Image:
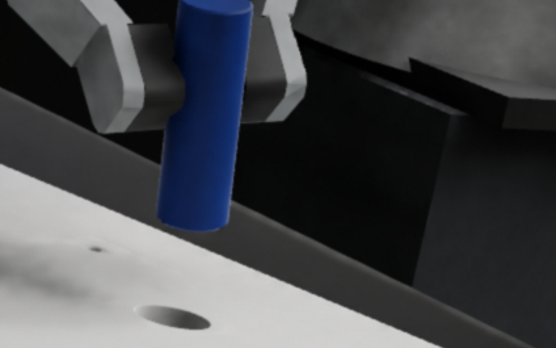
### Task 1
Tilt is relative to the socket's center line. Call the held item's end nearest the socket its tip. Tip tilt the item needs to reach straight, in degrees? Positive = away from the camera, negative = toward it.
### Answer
-9°

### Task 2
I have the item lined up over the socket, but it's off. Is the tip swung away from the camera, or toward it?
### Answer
Away from the camera.

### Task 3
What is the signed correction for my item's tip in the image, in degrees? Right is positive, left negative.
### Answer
-5°

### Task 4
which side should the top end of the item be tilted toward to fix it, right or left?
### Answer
right

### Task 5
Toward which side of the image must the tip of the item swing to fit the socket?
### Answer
Left
